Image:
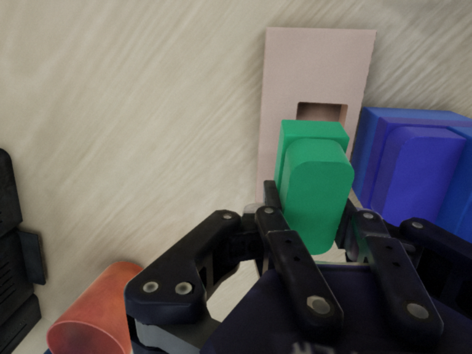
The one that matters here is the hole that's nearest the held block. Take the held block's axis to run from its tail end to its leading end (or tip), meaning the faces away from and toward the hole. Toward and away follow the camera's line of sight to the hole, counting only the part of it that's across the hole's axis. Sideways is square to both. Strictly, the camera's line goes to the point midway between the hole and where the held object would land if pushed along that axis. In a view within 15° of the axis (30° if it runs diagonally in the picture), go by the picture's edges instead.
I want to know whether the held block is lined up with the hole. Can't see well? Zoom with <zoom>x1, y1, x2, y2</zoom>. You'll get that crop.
<zoom>240, 70, 420, 250</zoom>
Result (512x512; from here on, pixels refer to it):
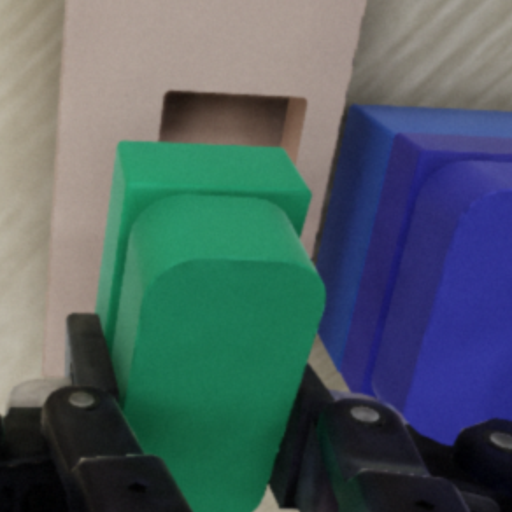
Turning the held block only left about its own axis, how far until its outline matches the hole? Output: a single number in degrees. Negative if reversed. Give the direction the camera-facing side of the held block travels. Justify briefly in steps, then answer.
Across its leading end, its midline runs from (98, 279) to (251, 287)
Matched to the hole, that would run from (98, 280) to (251, 286)
So it's rolled about 1° right
=> 1
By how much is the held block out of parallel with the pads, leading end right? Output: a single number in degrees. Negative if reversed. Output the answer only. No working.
0
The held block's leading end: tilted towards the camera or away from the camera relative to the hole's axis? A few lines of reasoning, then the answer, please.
Leading end at (174, 283)
30 mm back along its center line: (198, 375)
If it were straight, that would be at (187, 350)
The difference has a component of 28.5 px away from the camera
At about 4.99 px/mm, that's 28.5 / 4.99 = 5.7 mm
Its tail end leans asin(5.7 / 30) = 11° that way, so its leading end points towards the camera
=> Towards
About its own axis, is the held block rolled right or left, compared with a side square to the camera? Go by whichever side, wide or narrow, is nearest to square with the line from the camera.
Right
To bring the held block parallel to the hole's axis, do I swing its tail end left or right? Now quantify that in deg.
Left, 1°
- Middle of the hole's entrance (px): (215, 223)
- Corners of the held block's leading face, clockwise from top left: (116, 139), (286, 147), (222, 401), (84, 393)
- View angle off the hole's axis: 20°
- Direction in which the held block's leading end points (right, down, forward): [0.05, -0.57, 0.82]
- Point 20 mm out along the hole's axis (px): (226, 252)
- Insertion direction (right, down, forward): [0.13, -0.41, 0.90]
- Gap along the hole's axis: 40.1 mm
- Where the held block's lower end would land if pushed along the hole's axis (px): (162, 221)
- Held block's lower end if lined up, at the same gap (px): (239, 286)
